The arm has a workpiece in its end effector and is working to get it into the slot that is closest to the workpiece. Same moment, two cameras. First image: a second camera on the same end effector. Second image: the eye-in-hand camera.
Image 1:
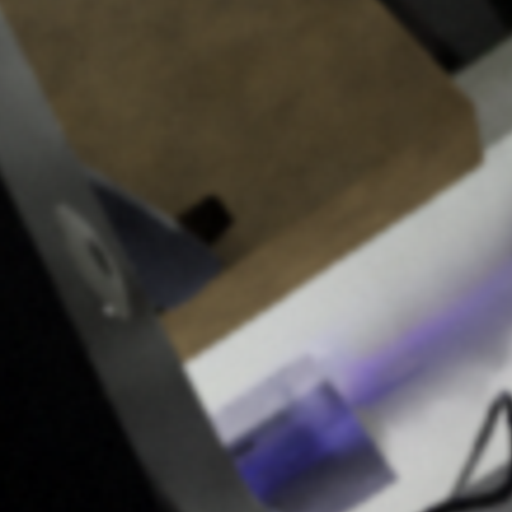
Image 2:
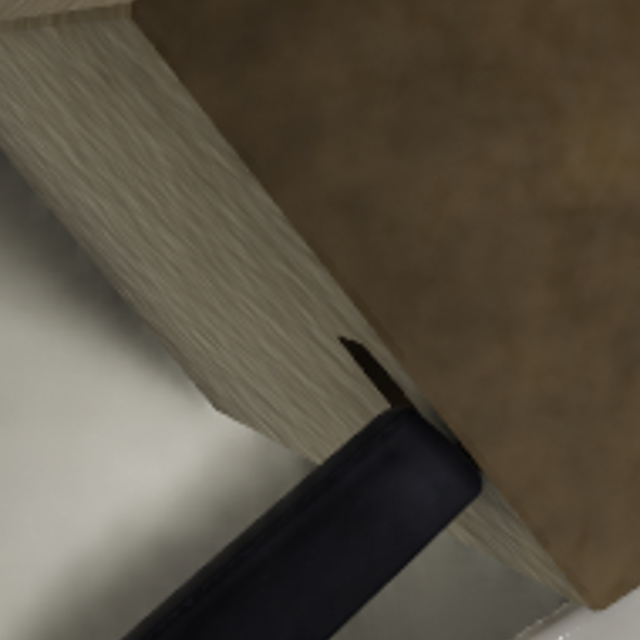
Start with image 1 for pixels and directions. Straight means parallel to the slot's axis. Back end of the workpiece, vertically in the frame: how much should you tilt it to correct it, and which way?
4°, up
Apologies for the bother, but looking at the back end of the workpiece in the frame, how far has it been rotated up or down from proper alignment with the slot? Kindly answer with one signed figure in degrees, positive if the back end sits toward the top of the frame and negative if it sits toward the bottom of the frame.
-4°
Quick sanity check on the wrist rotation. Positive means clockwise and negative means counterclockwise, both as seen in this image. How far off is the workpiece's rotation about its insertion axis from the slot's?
-5°
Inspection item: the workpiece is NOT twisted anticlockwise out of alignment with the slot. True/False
False
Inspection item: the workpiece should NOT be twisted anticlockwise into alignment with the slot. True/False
True
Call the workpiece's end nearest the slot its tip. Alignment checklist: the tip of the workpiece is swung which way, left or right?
right
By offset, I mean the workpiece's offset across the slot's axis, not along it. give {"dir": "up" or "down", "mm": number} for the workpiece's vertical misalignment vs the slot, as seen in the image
{"dir": "down", "mm": 6}
